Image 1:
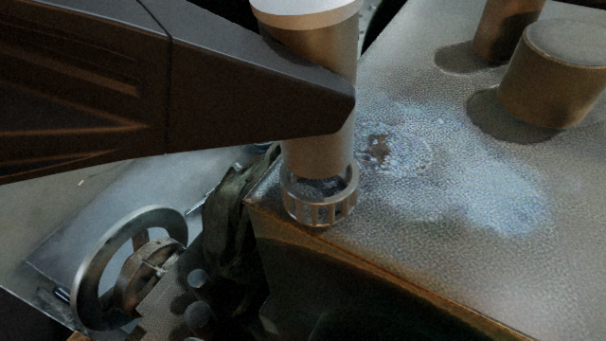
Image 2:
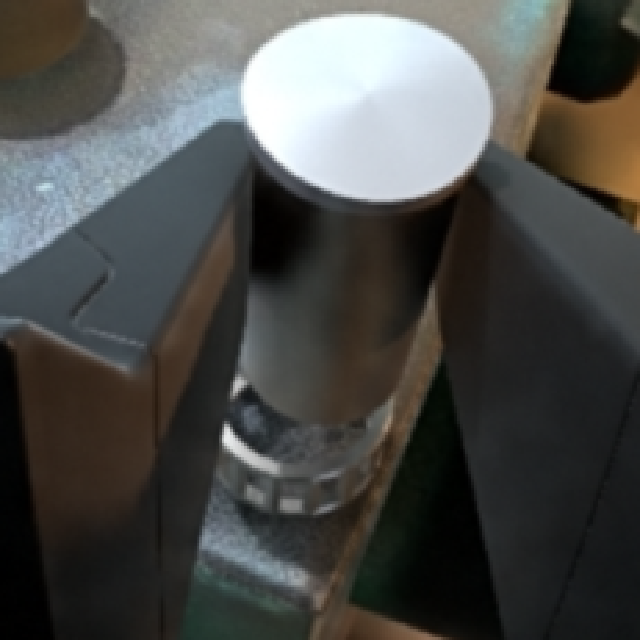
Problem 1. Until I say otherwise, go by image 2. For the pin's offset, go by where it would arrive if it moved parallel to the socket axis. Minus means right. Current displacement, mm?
-2.5 mm
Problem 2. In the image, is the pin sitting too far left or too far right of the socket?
Right
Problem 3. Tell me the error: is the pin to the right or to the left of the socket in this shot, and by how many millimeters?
To the right, 2.5 millimeters
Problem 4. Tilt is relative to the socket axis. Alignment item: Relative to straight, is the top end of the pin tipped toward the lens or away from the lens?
The top end is tipped 2° toward the lens.
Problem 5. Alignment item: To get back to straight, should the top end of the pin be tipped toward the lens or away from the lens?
The top end should be tipped 2° away from the lens.
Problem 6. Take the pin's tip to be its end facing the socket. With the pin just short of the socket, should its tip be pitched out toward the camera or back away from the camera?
Out toward the camera
